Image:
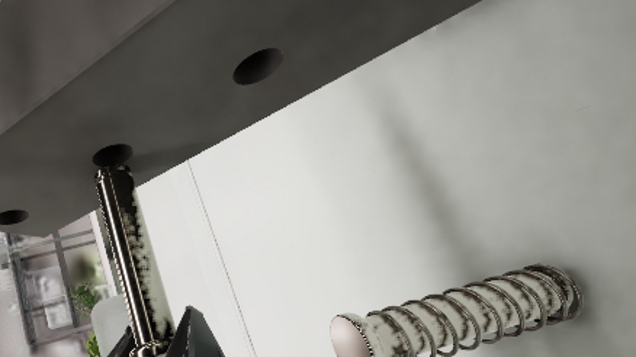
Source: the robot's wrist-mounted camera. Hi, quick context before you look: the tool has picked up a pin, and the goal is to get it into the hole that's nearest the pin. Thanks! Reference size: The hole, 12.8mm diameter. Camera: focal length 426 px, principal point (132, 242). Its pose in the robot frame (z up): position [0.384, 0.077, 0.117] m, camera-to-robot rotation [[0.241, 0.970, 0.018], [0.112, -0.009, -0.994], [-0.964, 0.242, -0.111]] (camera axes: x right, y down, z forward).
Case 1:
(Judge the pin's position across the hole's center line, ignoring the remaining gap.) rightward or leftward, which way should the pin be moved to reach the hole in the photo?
rightward
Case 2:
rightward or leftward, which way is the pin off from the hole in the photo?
leftward
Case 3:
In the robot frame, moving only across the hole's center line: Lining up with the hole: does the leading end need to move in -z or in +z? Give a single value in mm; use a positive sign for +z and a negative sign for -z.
-0.8
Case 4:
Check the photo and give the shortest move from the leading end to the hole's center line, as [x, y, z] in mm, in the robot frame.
[-2.4, 7.9, -0.8]
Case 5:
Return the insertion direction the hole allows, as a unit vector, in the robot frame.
[-0.96, -0.29, 0.00]
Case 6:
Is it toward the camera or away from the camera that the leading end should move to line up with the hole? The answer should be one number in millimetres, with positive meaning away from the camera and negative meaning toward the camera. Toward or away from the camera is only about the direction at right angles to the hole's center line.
-8.1
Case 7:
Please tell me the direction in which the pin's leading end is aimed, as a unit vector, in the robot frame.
[-0.95, -0.32, -0.02]
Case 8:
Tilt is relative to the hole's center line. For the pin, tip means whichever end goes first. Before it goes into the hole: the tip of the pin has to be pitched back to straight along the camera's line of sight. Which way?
Toward the lens
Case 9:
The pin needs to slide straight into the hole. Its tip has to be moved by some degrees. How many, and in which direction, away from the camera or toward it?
2 degrees, toward the camera.
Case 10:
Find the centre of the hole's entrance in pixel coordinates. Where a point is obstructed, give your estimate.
(112, 155)
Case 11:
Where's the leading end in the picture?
(111, 173)
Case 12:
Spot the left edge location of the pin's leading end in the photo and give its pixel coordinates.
(93, 178)
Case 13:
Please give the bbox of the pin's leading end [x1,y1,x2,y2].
[93, 162, 130, 182]
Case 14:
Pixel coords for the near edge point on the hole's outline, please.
(110, 145)
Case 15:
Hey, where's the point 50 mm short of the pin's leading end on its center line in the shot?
(153, 327)
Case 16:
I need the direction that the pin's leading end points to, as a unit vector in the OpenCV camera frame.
[-0.25, -0.92, 0.30]
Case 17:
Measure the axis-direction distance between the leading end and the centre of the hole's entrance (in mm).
1.5 mm
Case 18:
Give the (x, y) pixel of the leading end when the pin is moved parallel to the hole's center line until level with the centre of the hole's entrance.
(110, 169)
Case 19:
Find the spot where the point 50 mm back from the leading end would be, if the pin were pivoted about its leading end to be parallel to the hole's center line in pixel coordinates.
(155, 327)
